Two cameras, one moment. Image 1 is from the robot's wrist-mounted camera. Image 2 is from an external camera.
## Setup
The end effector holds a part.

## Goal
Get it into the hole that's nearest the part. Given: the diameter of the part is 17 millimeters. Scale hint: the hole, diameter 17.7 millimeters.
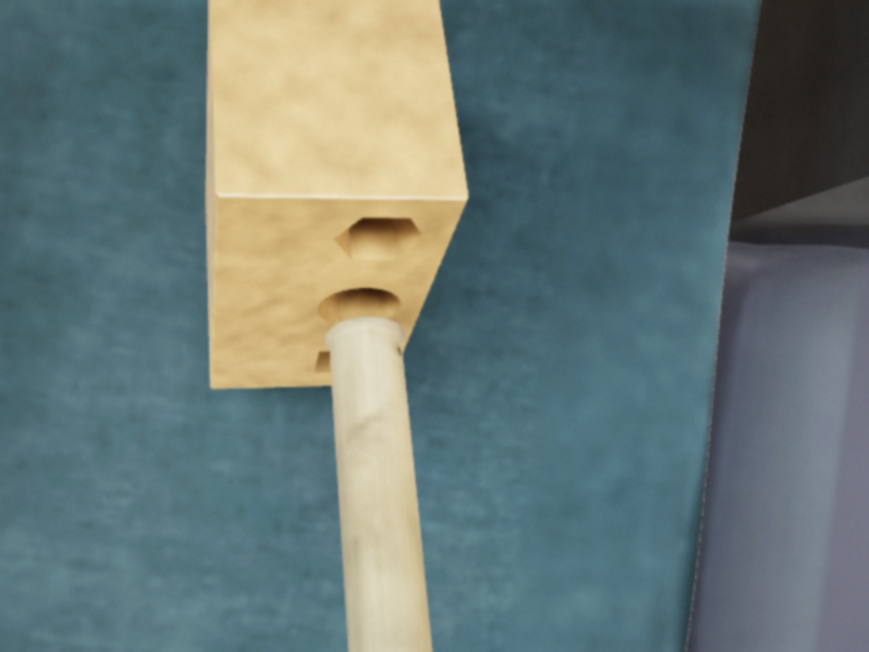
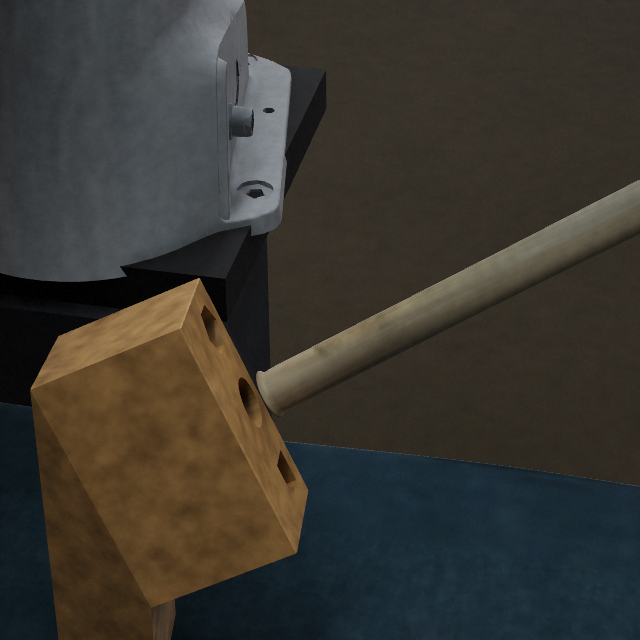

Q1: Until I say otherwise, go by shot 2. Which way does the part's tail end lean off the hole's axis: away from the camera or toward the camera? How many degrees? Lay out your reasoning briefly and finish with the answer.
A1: Leading end at [269, 394]
50 mm back along its center line: [400, 328]
If it were straight, that would be at [407, 339]
The difference has a component of 1.9 px toward the camera
At about 0.57 px/mm, that's 1.9 / 0.57 = 3.3 mm
Its tail end leans asin(3.3 / 50) = 4° that way, so its leading end points away from the camera
So: toward, 4°
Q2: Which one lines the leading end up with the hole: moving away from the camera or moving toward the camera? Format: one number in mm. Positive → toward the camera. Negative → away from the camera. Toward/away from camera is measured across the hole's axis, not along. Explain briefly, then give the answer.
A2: Shot 2: leading end at [269, 394], hole at [250, 402]
Shot 1: leading end at [364, 337], hole at [359, 307]
Let g be the gap along the axis, d the offset away from shot 2's camera, and s the offset downward in shot 2
s ≈ -0.1 mm
In shot 2 it looks 7.0 mm out along the axis: 0.96 g + 0.27 d = 7.0
In shot 1 it looks 0.6 mm across the axis (right is positive): 0.86 d - 0.51 s = 0.6
Solving: g = 7.1 mm, d = 0.6 mm
So: 0.6
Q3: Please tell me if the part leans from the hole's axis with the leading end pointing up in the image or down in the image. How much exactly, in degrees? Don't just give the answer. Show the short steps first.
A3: Leading end at [269, 394]
50 mm back along its center line: [400, 328]
If it were straight, that would be at [407, 339]
The difference has a component of 12.9 px up in the image
At about 3.07 px/mm, that's 12.9 / 3.07 = 4.2 mm
Its tail end leans asin(4.2 / 50) = 5° that way, so its leading end points down in the image
So: down, 5°
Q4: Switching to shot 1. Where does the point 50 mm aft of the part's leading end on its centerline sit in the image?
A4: [382, 569]
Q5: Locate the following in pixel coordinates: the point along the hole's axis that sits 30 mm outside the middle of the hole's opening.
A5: [371, 441]
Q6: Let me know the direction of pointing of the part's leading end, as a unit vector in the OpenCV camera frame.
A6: [-0.10, -0.85, 0.52]
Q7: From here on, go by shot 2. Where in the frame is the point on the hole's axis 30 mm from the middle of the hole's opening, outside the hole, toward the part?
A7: [331, 369]
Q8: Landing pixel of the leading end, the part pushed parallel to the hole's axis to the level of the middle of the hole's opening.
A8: [250, 401]
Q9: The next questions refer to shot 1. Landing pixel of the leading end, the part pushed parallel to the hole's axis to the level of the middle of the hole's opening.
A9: [362, 307]
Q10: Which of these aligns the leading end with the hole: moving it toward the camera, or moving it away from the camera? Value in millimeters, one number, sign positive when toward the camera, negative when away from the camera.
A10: 0.2
